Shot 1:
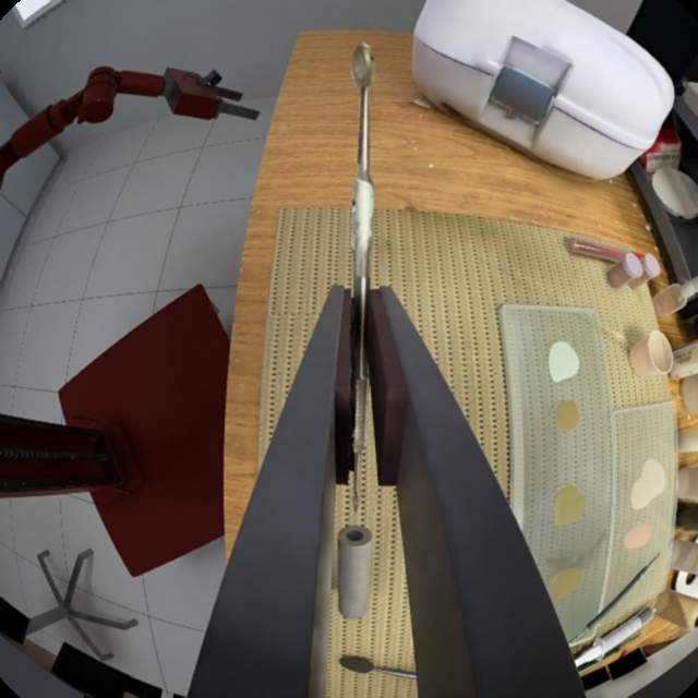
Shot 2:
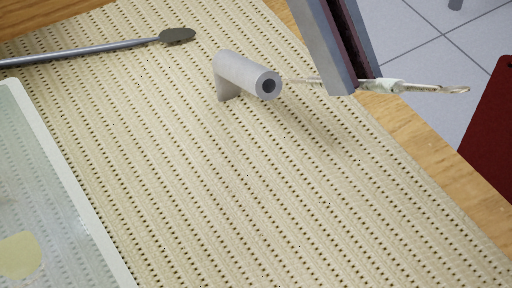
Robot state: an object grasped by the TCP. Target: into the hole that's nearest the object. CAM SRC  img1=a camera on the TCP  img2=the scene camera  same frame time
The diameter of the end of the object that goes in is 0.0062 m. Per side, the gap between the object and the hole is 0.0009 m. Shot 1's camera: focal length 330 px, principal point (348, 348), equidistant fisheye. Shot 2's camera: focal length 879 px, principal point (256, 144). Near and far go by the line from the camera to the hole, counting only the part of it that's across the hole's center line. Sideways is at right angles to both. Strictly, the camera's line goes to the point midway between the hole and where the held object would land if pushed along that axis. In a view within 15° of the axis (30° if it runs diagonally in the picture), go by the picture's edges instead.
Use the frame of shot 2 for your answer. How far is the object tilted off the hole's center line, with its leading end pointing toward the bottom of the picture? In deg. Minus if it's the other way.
8
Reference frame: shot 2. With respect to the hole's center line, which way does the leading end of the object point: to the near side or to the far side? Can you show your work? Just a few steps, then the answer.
If it were straight, the object would be seen about 29° from end-on
It's seen about 21° from end-on
Its back end leans 29 - 21 = 8° to the near side, so its leading end points to the far side
Final answer: far side
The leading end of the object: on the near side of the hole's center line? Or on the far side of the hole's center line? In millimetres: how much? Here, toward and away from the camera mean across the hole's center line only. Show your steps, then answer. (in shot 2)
Shot 2: leading end at (281, 80), hole at (268, 85)
Shot 1: leading end at (355, 513), hole at (354, 535)
Let g be the gap along the axis, d the offset away from shot 2's camera, and s the offset downward in shot 2
s ≈ -5.6 mm
In shot 2 it looks 4.4 mm out along the axis: 0.48 g + 0.88 d + 0.01 s = 4.4
In shot 1 it looks 9.6 mm out along the axis: 0.74 g + 0.49 d + 0.46 s = 9.6
Solving: g = 20.5 mm, d = -6.1 mm
Final answer: near side, 6.1 mm
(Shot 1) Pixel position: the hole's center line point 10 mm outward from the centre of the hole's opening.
(355, 519)
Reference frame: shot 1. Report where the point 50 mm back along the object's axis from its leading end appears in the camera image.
(358, 417)
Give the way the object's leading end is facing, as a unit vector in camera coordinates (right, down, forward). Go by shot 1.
[-0.01, 0.93, 0.37]
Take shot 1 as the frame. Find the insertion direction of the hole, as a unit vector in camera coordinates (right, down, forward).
[-0.01, 0.99, 0.17]
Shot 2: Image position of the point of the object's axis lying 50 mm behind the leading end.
(322, 82)
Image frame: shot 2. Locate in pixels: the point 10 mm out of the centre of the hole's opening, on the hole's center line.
(277, 90)
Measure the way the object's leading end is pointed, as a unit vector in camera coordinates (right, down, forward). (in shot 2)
[-0.34, -0.09, 0.94]
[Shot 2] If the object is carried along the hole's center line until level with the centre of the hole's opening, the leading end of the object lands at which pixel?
(264, 71)
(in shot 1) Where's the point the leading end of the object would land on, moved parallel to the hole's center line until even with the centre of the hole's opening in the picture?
(354, 546)
